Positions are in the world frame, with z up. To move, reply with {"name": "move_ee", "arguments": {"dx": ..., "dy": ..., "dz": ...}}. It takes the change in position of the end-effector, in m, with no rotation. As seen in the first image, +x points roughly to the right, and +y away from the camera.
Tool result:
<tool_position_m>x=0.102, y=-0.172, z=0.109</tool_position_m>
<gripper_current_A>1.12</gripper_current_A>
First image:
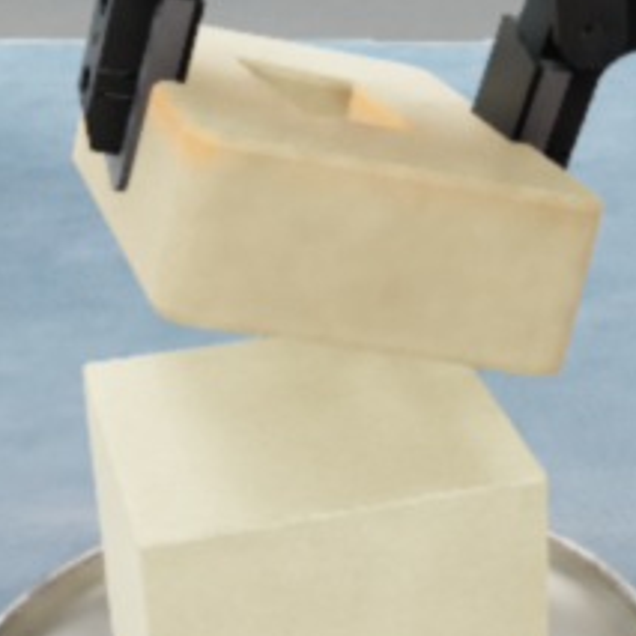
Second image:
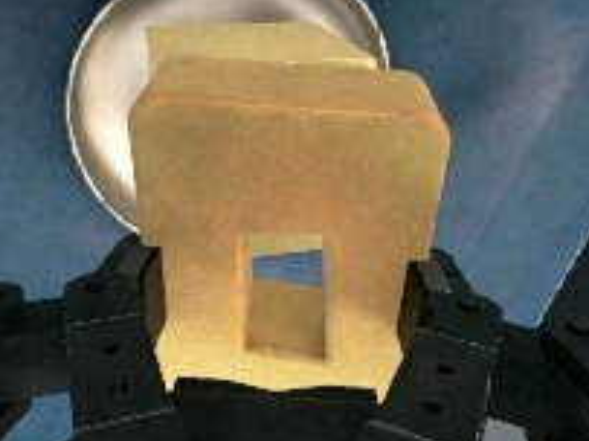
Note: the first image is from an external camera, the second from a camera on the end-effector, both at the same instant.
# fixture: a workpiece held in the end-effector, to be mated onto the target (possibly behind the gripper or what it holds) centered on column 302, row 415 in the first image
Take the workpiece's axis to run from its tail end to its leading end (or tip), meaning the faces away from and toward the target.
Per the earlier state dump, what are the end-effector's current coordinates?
x=0.102, y=-0.172, z=0.109
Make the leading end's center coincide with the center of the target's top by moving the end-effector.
{"name": "move_ee", "arguments": {"dx": -0.001, "dy": -0.008, "dz": -0.027}}
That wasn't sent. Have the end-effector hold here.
{"name": "move_ee", "arguments": {"dx": 0.000, "dy": 0.000, "dz": 0.000}}
